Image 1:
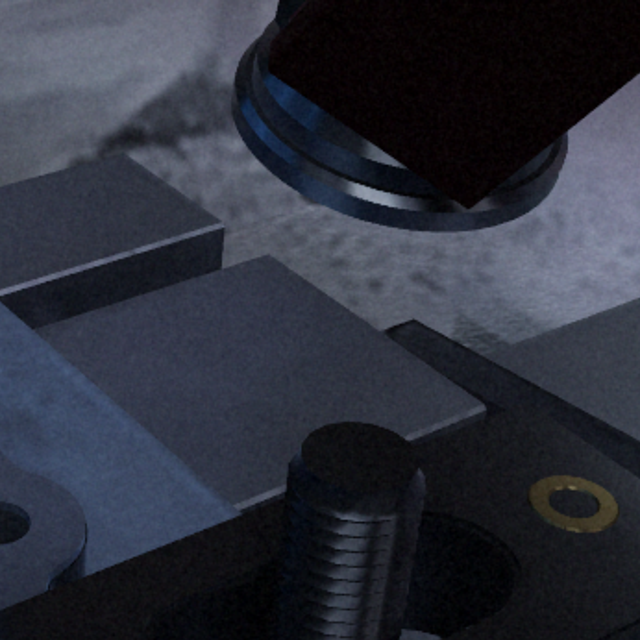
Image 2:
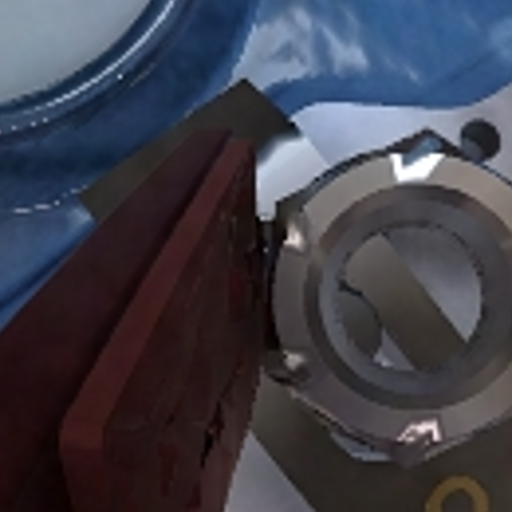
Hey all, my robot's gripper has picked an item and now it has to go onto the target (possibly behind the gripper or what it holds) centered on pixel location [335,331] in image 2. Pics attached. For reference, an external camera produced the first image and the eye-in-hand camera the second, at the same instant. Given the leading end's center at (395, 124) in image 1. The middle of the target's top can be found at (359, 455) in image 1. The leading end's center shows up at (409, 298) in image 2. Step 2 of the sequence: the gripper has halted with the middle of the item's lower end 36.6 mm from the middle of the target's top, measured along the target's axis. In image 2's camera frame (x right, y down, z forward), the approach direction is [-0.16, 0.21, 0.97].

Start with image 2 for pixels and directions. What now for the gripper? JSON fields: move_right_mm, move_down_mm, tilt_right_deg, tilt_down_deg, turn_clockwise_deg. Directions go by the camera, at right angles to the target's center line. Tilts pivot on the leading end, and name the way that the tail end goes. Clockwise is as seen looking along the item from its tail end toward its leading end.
{"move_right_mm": -3.9, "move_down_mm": 0.7, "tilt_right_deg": 10, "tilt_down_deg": -6, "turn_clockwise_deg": 0}
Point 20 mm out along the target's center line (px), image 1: (383, 294)
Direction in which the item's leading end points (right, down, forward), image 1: [-0.12, 0.70, 0.70]
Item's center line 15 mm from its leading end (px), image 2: (414, 297)
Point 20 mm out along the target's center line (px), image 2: (353, 319)
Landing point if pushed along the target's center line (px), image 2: (361, 327)
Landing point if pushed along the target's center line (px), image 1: (352, 434)
